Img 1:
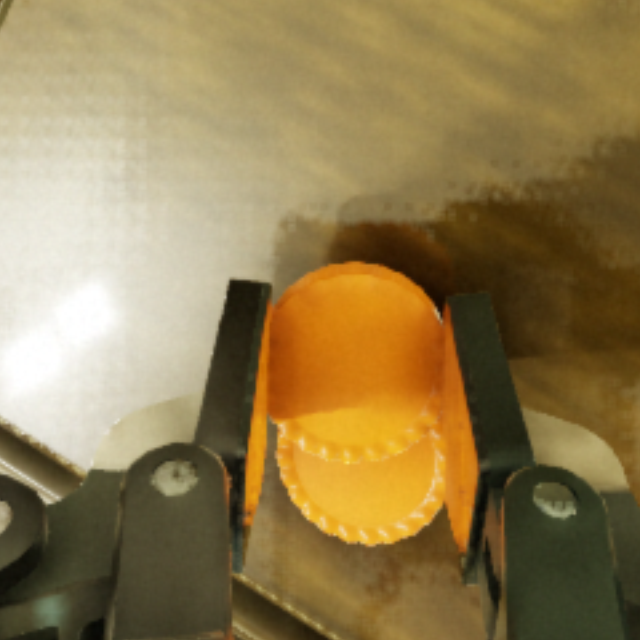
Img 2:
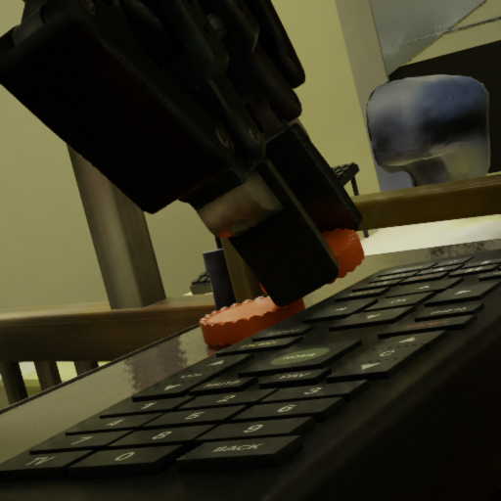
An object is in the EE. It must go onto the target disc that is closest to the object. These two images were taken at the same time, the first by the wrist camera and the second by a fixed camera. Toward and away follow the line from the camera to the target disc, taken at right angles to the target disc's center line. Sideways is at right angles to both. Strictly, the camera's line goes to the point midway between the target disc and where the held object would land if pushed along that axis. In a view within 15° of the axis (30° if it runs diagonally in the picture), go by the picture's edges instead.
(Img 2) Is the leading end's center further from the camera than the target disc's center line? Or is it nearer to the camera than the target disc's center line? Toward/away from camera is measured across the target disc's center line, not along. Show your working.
Img 2: leading end at (313, 272), target disc at (250, 307)
Img 1: leading end at (354, 352), target disc at (362, 458)
Let g be the gap along the axis, d the offset away from img 2's camera, and s the offset to the right in img 2
s ≈ 20.7 mm
In img 2 it looks 5.2 mm out along the axis: 0.99 g + 0.16 d - 0.01 s = 5.2
In img 1 it looks -7.0 mm across the axis (right is positive): -0.83 d - 0.56 s = -7.0
Solving: g = 6.4 mm, d = -5.5 mm
Answer: Nearer
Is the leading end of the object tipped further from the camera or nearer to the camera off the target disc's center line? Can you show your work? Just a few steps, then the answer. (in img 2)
If it were straight, the object would be seen about 82° from end-on
It's seen about 72° from end-on
Its back end leans 82 - 72 = 10° nearer to the camera, so its leading end points further from the camera
Answer: Further
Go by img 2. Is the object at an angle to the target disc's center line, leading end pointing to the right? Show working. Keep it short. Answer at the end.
Leading end at (313, 272)
10 mm back along its center line: (302, 241)
If it were straight, that would be at (305, 239)
The difference has a component of 3.2 px to the left
At about 3.43 px/mm, that's 3.2 / 3.43 = 0.9 mm
Its back end leans asin(0.9 / 10) = 5° that way, so its leading end points to the right
Answer: Yes
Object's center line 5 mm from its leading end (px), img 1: (354, 365)
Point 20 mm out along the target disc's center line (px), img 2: (233, 243)
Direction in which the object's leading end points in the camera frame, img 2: [0.34, 0.90, 0.28]
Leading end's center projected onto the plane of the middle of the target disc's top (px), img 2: (318, 292)
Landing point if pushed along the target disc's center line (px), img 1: (360, 339)
